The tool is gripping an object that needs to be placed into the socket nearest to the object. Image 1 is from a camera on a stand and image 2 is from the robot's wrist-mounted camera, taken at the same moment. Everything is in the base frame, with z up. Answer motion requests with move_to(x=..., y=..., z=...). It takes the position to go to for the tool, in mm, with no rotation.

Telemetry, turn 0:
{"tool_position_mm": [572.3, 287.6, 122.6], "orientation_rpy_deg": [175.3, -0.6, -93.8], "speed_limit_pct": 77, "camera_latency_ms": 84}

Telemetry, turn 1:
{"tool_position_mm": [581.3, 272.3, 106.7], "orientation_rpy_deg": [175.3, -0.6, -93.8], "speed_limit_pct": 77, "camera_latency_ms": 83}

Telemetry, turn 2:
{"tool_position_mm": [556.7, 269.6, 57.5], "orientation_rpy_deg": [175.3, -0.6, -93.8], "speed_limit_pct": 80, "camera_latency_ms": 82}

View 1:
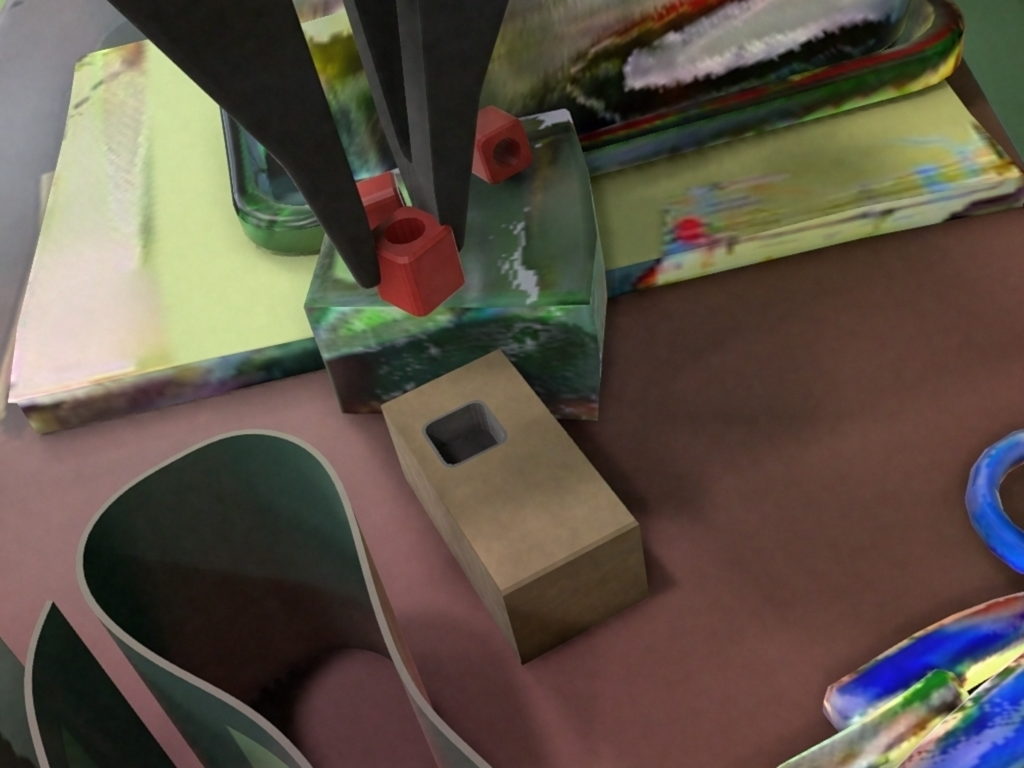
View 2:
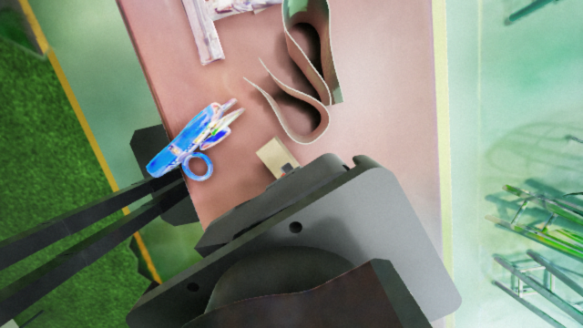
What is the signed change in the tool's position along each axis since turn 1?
[-24.6, -2.7, -49.2]

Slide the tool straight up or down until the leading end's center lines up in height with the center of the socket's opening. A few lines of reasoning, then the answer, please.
Now at [556.7, 269.6, 57.5]
Move by [0.0, 0.0, -33.7]
x: 556.7 + 0.0 = 556.7
y: 269.6 + 0.0 = 269.6
z: 57.5 - 33.7 = 23.8
Answer: move_to(x=556.7, y=269.6, z=23.8)

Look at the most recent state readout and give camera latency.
82 ms

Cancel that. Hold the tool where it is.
move_to(x=556.7, y=269.6, z=57.5)
